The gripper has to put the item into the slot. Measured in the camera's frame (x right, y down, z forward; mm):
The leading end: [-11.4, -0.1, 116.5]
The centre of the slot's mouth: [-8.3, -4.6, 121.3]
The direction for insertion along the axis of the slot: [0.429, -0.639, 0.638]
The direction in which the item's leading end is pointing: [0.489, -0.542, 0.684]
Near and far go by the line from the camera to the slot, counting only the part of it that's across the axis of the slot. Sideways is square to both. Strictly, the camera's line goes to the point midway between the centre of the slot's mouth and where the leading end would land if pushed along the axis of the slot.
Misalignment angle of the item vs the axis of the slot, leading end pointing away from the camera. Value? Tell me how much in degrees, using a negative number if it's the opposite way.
3
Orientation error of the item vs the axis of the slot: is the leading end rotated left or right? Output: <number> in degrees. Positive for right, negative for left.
6
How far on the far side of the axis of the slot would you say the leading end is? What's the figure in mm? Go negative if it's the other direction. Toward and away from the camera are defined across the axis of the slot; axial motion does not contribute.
-0.2
